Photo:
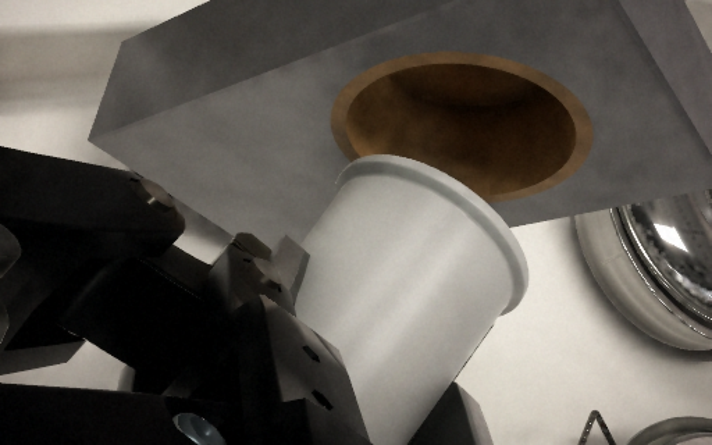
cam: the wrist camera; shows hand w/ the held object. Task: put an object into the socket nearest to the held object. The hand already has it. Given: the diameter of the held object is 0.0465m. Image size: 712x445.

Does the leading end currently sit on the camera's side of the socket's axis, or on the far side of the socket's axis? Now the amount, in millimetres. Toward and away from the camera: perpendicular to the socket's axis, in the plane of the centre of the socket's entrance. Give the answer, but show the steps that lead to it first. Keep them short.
Leading end at (430, 236), socket at (458, 137)
Gap along the axis ≈ 17.3 mm
Pushed straight in, it lands at (438, 167)
Its miss has a component of 32.5 px away from the camera
Scale that way ≈ 2.55 px/mm
Offset = 32.5 / 2.55 = 12.7 mm
Answer: far side, 12.7 mm
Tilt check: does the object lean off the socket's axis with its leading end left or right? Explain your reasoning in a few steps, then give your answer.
Leading end at (430, 236)
30 mm back along its center line: (353, 342)
If it were straight, that would be at (415, 370)
The difference has a component of 63.5 px left
At about 5.08 px/mm, that's 63.5 / 5.08 = 12.5 mm
Its back end leans asin(12.5 / 30) = 25° that way, so its leading end points right
Answer: right
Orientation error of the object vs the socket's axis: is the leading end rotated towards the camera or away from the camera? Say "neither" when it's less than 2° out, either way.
away
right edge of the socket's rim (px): (574, 148)
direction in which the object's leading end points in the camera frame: [0.54, -0.69, 0.48]
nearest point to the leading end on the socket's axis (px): (451, 208)
